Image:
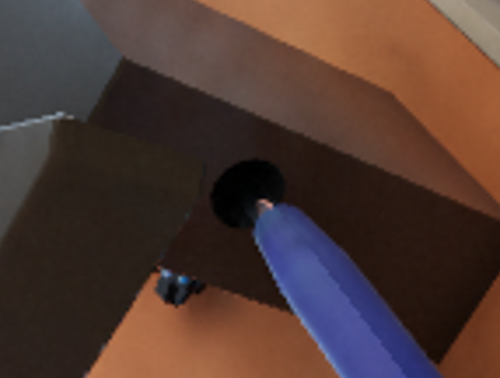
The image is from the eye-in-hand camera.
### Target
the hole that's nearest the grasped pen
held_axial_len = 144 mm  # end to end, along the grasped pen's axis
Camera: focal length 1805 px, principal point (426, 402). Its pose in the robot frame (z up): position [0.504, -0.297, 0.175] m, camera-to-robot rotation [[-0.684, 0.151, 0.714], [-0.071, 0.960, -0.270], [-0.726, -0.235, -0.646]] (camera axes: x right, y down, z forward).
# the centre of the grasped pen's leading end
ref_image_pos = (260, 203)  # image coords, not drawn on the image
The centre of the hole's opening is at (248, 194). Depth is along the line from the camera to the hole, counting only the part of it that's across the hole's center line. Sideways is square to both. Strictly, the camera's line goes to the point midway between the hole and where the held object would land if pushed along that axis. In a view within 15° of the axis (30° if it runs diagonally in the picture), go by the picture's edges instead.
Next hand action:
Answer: Swing the grasped pen's back end 6° farther from the camera, pivoting on its leading end. Then push it straight in.
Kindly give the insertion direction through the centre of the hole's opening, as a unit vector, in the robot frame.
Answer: [0.72, -0.70, 0.00]
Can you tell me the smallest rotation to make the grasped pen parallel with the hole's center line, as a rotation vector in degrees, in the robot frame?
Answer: [-3, -4, -3]
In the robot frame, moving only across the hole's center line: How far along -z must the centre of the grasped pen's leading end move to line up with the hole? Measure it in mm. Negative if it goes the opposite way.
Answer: 0.0
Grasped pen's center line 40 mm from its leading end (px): (375, 346)
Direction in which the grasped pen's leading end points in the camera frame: [-0.40, -0.50, 0.77]
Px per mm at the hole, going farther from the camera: 6.1
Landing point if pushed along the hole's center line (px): (250, 190)
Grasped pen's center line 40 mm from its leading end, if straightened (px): (389, 369)
